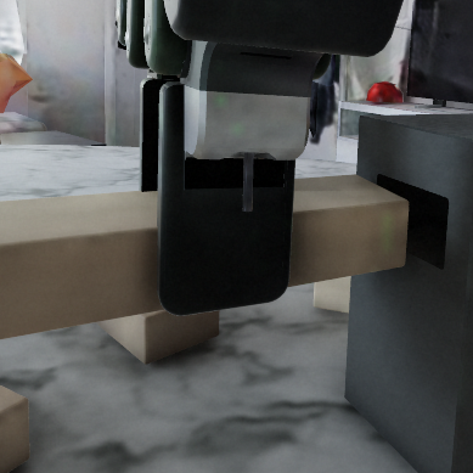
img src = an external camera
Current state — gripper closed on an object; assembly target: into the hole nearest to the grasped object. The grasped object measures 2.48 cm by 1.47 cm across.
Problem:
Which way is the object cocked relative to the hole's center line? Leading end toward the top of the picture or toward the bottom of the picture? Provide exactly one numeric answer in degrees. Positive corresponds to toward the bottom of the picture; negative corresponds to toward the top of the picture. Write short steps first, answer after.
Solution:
Leading end at (379,216)
50 mm back along its center line: (143,245)
If it were straight, that would be at (148,252)
The difference has a component of 7.4 px toward the top of the picture
At about 5.66 px/mm, that's 7.4 / 5.66 = 1.3 mm
Its tail end leans asin(1.3 / 50) = 1° that way, so its leading end points toward the bottom of the picture
=> 1
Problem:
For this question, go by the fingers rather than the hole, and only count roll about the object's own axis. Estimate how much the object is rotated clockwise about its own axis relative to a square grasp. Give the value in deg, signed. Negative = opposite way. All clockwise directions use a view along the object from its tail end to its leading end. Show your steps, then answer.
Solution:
Across its leading end, its midline runs from (377,247) to (381,185)
Square in the fingers, that would run from (378,247) to (381,185)
So it's rolled about 1° clockwise
=> 1
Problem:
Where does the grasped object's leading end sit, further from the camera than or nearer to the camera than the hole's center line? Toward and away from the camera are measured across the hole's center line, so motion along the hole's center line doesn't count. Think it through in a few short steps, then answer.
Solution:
Leading end at (379,216), hole at (408,218)
Gap along the axis ≈ 4.1 mm
Pushed straight in, it lands at (393,214)
Its miss has a component of 13.3 px further from the camera
Scale that way ≈ 2.61 px/mm
Offset = 13.3 / 2.61 = 5.1 mm
=> further
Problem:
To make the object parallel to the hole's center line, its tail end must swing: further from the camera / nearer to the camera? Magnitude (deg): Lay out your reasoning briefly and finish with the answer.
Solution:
If it were straight, the object would be seen about 55° from end-on
It's seen about 61° from end-on
Its tail end leans 61 - 55 = 6° further from the camera, so its leading end points nearer to the camera
=> nearer, 6°
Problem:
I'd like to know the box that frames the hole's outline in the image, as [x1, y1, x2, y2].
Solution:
[373, 173, 449, 270]
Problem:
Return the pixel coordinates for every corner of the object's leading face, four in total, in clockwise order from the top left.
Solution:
(356,173), (411,200), (406,267), (353,230)
